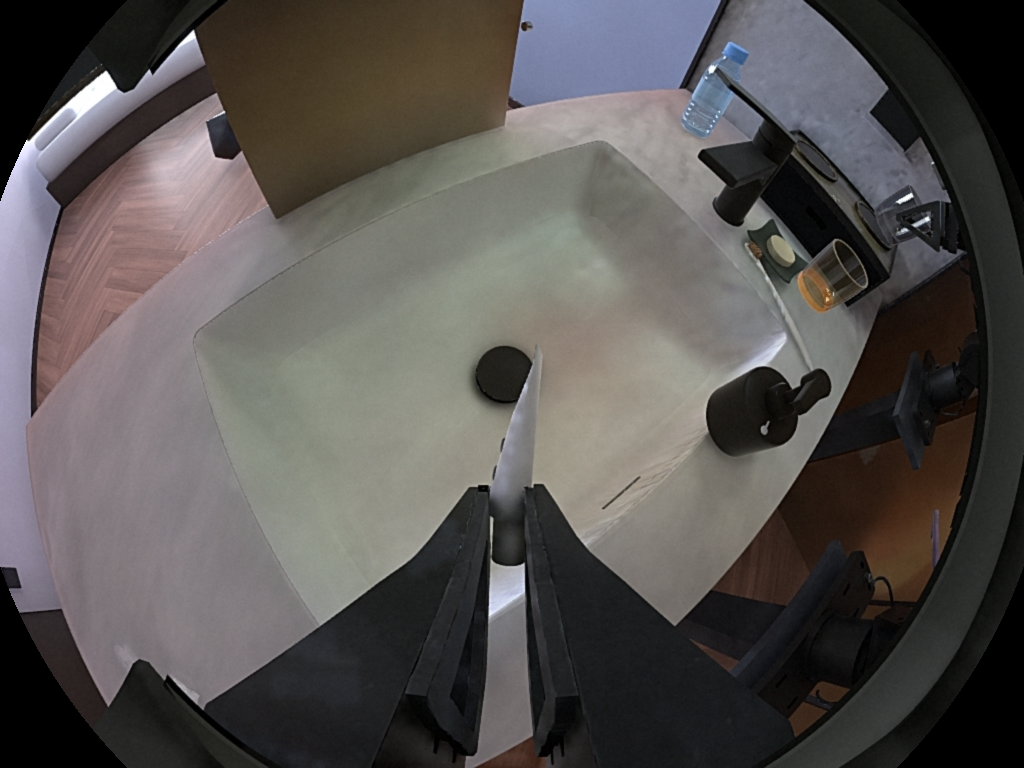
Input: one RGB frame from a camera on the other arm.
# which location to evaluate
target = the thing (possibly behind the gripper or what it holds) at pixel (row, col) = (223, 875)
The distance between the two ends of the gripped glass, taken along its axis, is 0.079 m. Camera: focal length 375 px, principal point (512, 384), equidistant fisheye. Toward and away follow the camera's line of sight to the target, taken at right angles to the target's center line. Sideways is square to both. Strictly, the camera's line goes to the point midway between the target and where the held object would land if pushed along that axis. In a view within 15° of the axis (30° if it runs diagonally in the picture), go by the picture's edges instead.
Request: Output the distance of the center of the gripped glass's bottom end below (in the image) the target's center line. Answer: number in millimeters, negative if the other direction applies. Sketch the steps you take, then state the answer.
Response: Bottom at (884, 226), target at (875, 223)
Gap along the axis ≈ 14.5 mm
Pushed straight in, it lands at (878, 231)
Its miss has a component of 7.8 px toward the bottom of the picture
Scale that way ≈ 0.64 px/mm
Offset = 7.8 / 0.64 = 12.2 mm
=> 12.2
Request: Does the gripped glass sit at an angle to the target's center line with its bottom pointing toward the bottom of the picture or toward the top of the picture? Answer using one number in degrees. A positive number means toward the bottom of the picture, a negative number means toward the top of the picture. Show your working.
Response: Bottom at (884, 226)
20 mm back along its center line: (893, 221)
If it were straight, that would be at (892, 219)
The difference has a component of 2.3 px toward the bottom of the picture
At about 0.67 px/mm, that's 2.3 / 0.67 = 3.4 mm
Its tail end leans asin(3.4 / 20) = 10° that way, so its bottom points toward the top of the picture
=> -10
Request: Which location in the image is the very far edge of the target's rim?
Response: (879, 220)
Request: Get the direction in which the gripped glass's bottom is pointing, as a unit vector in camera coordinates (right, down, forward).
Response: [-0.19, 0.16, 0.97]
